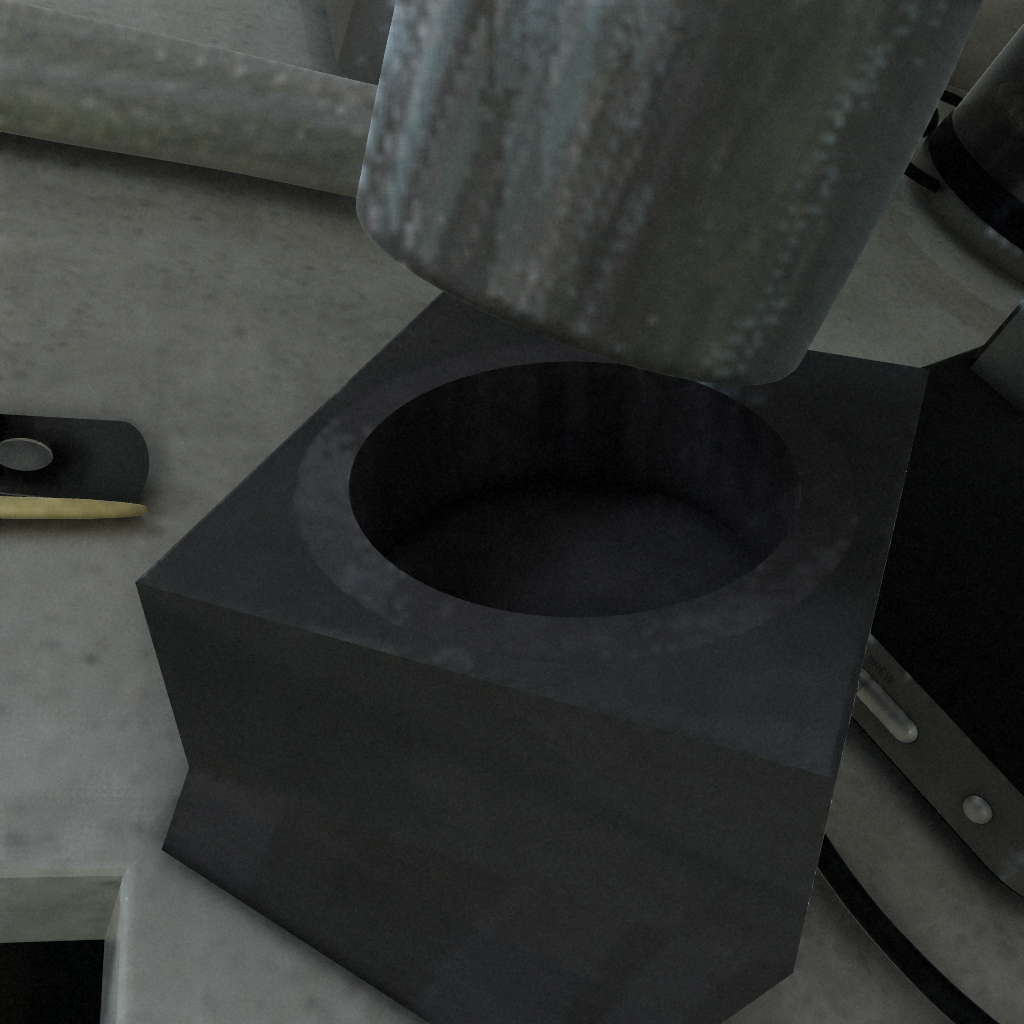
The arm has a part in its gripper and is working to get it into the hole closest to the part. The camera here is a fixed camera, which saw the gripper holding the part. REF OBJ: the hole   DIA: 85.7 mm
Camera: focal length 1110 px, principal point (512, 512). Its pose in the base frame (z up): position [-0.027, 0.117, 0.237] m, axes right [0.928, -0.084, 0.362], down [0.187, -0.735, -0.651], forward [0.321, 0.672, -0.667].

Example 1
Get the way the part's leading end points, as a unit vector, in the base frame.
[-0.01, -0.34, -0.94]

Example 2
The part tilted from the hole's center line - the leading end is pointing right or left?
left

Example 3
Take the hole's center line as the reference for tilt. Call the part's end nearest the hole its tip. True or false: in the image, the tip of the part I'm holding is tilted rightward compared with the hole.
False

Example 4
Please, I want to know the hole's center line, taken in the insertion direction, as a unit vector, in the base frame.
[0.36, -0.20, -0.91]

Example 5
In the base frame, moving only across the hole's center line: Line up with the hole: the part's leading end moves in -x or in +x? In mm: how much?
0 mm

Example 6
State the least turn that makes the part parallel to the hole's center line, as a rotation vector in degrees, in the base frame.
[7, -21, 7]

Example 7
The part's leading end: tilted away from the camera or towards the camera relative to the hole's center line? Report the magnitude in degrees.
towards, 12 deg

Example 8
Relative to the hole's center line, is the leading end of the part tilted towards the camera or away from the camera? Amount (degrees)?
towards, 12 deg

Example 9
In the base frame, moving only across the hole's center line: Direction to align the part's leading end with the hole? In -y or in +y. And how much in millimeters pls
-y, 1 mm
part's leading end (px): (574, 292)
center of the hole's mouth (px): (572, 468)
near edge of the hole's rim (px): (571, 617)
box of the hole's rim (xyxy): [349, 361, 799, 616]
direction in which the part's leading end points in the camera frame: [-0.32, 0.86, 0.40]
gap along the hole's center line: 36 mm
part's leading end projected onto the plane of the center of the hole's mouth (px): (572, 466)
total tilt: 23 deg
